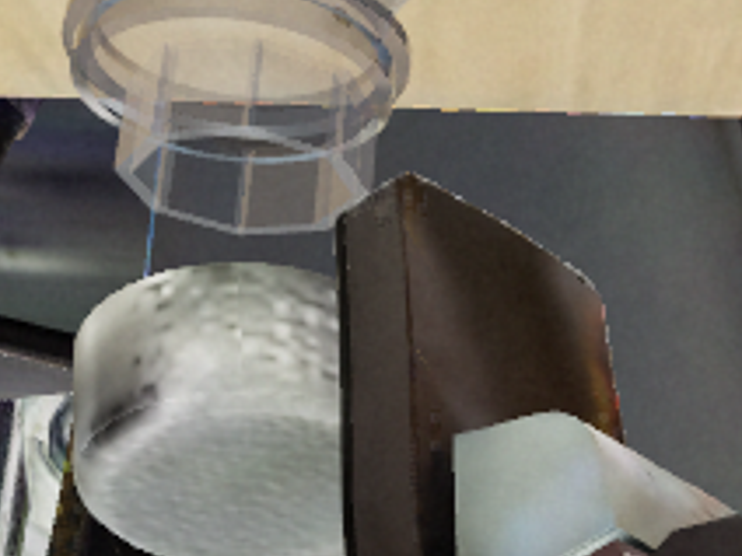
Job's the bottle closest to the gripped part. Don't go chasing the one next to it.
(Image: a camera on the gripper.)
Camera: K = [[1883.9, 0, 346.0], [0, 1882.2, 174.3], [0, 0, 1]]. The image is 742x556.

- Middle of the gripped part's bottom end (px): (247, 364)
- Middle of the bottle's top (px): (243, 183)
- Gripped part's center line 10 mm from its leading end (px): (245, 478)
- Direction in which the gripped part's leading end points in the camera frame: [-0.01, -0.77, 0.64]
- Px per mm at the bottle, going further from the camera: 5.1
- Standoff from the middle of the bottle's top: 17.9 mm
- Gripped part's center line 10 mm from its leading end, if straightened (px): (233, 491)
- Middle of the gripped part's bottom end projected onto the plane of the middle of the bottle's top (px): (271, 155)
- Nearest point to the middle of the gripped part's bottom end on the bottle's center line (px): (219, 386)

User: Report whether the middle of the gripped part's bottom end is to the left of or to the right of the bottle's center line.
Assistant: Right

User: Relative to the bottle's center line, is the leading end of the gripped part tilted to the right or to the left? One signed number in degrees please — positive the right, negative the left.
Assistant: -4

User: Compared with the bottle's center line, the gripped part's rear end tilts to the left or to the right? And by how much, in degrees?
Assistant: 4° right

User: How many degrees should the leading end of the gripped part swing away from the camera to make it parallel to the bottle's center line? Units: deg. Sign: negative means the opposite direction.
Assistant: -15

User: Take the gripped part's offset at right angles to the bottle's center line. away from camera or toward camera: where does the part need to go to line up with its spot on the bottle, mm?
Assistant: away from camera, 5.8 mm

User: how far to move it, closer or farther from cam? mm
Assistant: farther, 5.8 mm
